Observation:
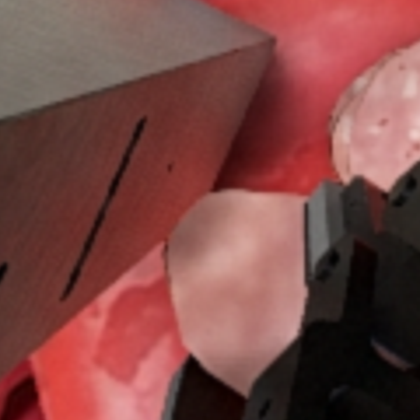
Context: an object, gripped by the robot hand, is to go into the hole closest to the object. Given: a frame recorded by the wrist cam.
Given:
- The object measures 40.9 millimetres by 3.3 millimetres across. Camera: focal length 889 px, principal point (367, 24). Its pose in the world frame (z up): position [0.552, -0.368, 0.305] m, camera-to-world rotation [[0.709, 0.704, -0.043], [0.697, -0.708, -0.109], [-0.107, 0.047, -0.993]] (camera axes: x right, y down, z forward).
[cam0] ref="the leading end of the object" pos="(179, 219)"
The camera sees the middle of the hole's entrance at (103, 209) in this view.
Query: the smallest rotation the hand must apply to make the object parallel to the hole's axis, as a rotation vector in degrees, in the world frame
[-2, 5, 9]
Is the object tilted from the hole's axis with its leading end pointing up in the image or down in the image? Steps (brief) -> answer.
Leading end at (179, 219)
20 mm back along its center line: (256, 276)
If it were straight, that would be at (265, 261)
The difference has a component of 17.8 px down in the image
At about 5.05 px/mm, that's 17.8 / 5.05 = 3.5 mm
Its tail end leans asin(3.5 / 20) = 10° that way, so its leading end points up in the image
So: up
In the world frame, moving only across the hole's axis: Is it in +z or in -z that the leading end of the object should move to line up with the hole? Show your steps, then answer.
Move down in the image ≈ 5.1 mm, along [0.32, -0.87, 0.37]
Move away from the camera ≈ -0.6 mm, along [0.13, -0.35, -0.93]
z: 5.1 × 0.37 + -0.6 × -0.93 = 2.4 mm
So: +z
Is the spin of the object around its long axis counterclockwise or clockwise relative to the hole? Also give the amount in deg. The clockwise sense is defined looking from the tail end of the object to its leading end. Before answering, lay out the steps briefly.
Across its leading end, its midline runs from (157, 249) to (202, 189)
Matched to the hole, that would run from (161, 248) to (199, 189)
So it's rolled about 18° clockwise
So: clockwise, 18 deg
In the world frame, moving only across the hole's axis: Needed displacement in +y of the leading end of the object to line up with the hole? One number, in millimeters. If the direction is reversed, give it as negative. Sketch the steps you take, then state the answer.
Move down in the image ≈ 5.1 mm, along [0.32, -0.87, 0.37]
Move away from the camera ≈ -0.6 mm, along [0.13, -0.35, -0.93]
y: 5.1 × -0.87 + -0.6 × -0.35 = -4.2 mm
So: -4.2
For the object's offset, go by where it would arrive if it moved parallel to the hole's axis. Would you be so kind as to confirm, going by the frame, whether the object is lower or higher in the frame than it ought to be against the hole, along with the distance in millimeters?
Higher, 5.1 mm
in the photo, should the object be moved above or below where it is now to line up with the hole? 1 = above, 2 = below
2
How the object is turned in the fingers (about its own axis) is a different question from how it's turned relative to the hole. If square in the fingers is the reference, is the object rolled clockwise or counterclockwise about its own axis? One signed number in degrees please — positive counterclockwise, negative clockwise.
-18
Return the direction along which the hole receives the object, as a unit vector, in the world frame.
[-0.94, -0.34, 0.00]
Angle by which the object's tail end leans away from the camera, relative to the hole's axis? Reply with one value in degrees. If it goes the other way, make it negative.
-1
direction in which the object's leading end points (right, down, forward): [-0.82, -0.56, 0.15]
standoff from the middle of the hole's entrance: 15.1 mm
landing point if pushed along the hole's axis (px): (116, 187)
